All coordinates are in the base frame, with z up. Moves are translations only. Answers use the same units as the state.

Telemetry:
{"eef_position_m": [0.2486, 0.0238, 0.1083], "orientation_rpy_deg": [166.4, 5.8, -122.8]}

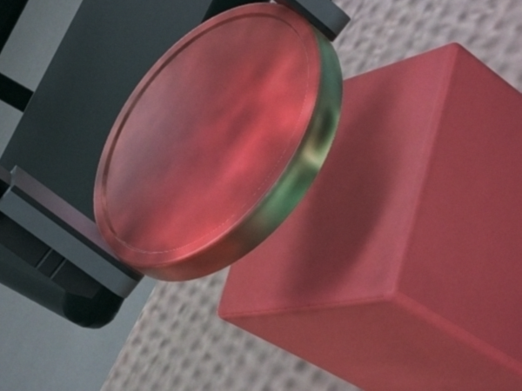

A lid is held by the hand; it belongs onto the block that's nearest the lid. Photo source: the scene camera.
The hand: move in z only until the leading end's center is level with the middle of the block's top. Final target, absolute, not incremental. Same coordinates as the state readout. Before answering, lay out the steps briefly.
Now at [0.2486, 0.0238, 0.1083]
Move by [0.0000, 0.0000, -0.0391]
x: 0.2486 + 0.0000 = 0.2486
y: 0.0238 + 0.0000 = 0.0238
z: 0.1083 - 0.0391 = 0.0692
Final answer: [0.2486, 0.0238, 0.0692]
